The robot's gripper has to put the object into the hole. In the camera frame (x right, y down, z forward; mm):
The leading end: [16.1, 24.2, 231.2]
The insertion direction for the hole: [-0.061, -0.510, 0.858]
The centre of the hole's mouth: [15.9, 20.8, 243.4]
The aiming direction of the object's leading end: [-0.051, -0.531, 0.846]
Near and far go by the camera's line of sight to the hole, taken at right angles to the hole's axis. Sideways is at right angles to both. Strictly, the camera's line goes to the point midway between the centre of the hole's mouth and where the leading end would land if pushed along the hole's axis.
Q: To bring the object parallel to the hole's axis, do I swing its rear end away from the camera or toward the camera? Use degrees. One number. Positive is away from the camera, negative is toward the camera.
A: -1.2

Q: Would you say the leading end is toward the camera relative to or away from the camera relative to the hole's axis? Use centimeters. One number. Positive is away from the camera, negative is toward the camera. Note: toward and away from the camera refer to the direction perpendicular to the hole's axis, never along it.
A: -0.3

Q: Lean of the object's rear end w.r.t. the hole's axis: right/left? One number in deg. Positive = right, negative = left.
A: -0.8
